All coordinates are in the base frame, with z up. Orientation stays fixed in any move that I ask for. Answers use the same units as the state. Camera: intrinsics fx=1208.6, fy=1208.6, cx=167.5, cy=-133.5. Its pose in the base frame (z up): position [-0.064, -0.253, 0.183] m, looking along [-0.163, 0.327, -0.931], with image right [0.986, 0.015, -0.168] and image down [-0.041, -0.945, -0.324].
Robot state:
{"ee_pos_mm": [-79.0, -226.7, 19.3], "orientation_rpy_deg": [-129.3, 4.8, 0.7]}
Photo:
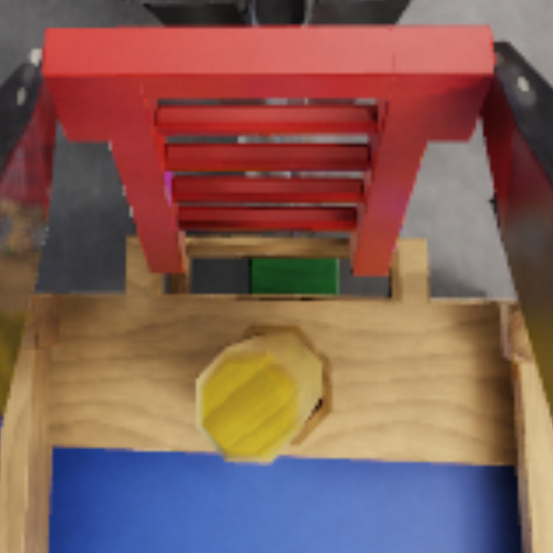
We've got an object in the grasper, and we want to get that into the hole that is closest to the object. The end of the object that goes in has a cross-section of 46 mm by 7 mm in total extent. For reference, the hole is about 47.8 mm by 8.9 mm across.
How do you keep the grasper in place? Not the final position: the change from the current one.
[0.0, 0.0, 0.0]
